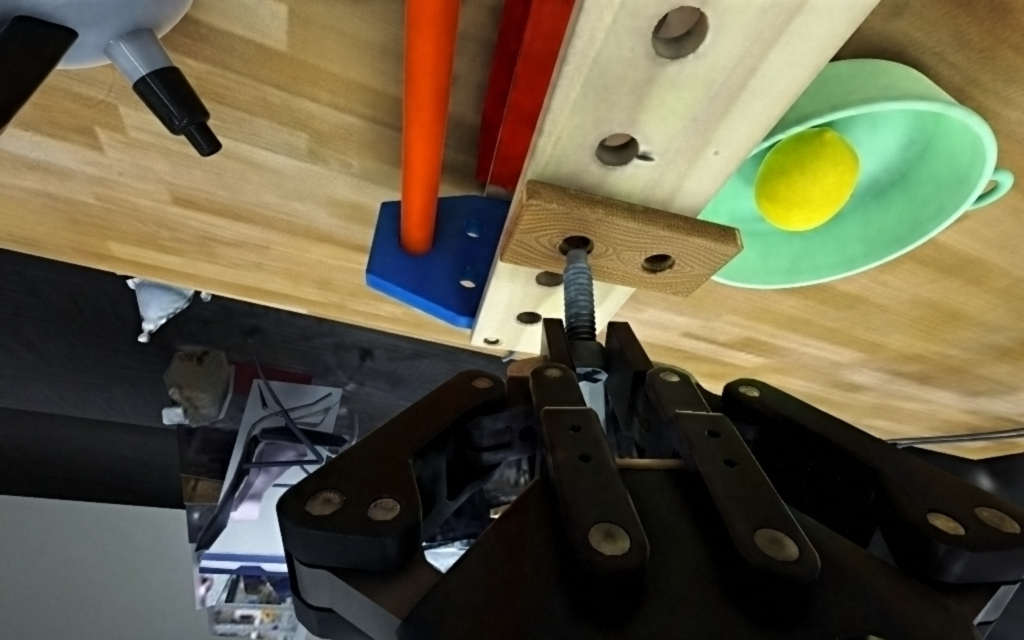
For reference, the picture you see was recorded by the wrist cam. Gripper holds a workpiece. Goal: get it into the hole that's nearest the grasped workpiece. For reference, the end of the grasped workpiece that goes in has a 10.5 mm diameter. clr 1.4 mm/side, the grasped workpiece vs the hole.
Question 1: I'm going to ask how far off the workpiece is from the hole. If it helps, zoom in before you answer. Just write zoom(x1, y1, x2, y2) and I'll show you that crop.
zoom(530, 210, 650, 330)
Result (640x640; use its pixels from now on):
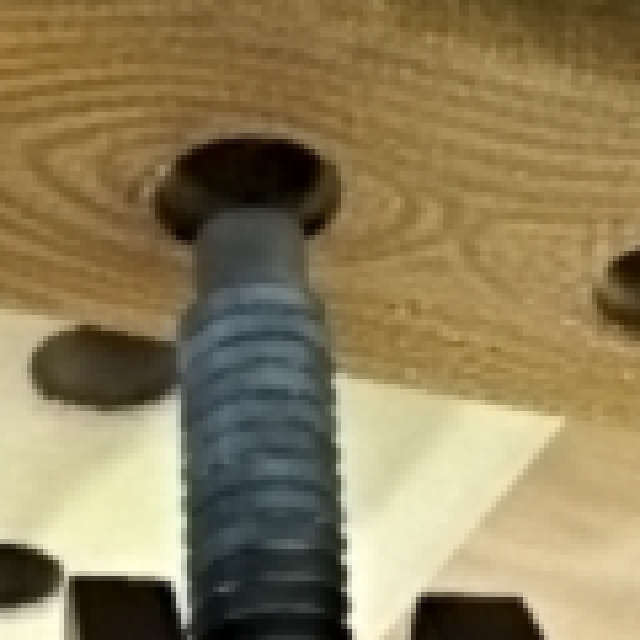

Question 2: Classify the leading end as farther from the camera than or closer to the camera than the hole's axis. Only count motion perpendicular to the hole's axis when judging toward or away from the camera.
Farther

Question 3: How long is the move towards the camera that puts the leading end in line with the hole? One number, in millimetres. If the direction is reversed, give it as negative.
+2
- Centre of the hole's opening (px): [246, 197]
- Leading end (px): [249, 237]
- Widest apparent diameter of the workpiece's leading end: 114 px
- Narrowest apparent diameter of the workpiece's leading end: 66 px
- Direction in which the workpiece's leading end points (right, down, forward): [0.02, -0.88, 0.48]
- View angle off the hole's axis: 53 deg
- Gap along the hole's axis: 2 mm
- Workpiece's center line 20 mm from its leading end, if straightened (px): [256, 466]
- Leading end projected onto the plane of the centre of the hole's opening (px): [248, 215]
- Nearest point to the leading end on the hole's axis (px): [247, 219]
